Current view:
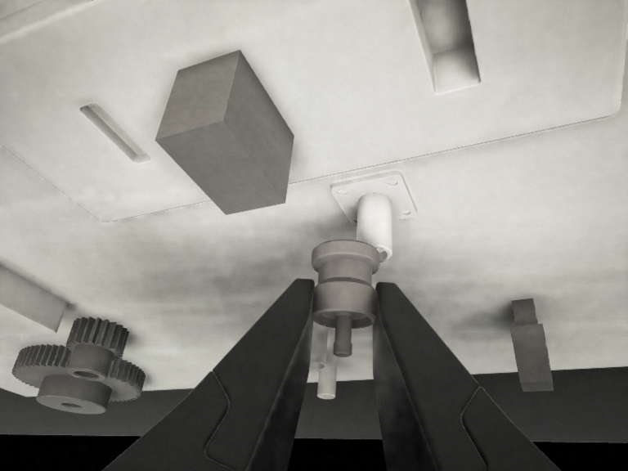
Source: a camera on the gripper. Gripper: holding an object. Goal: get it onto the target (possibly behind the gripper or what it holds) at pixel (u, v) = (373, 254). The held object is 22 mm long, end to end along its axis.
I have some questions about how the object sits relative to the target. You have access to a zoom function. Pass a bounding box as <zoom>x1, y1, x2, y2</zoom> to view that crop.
<zoom>240, 180, 440, 380</zoom>
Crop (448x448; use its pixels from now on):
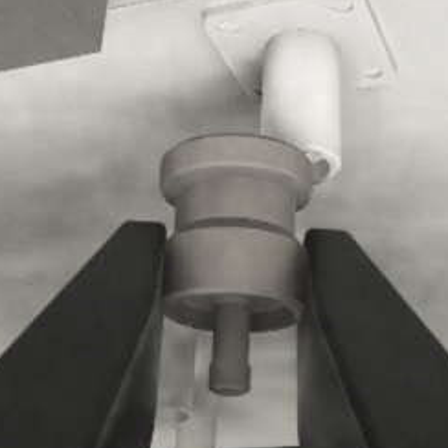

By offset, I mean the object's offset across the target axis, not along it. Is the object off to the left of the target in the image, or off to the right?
It's off to the left.

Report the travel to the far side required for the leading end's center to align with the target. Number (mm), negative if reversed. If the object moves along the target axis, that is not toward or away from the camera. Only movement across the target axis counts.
6.5

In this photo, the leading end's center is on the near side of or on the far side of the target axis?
near side

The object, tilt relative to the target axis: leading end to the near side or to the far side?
near side

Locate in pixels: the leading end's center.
(236, 163)

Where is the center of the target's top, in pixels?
(299, 167)

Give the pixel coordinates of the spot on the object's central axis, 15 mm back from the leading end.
(231, 313)

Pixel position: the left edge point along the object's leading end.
(160, 162)

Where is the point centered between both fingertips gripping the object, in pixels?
(239, 249)

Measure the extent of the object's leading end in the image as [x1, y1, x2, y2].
[160, 130, 313, 193]

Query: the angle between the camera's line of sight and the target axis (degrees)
59.2

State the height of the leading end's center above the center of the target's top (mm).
3.7

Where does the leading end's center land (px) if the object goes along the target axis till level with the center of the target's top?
(238, 131)
